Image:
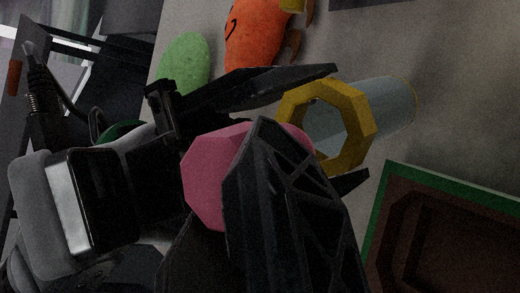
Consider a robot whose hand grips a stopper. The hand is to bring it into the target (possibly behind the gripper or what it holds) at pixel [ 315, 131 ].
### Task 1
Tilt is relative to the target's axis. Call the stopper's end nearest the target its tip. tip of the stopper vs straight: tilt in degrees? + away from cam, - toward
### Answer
-5.0°
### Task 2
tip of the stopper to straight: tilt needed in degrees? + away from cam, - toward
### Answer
+5.0°
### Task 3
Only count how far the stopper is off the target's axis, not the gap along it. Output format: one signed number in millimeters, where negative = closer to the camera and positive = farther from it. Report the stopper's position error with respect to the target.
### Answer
-2.2
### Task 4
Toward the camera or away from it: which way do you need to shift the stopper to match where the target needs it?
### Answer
Away
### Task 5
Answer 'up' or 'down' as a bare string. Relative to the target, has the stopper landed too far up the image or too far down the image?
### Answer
down
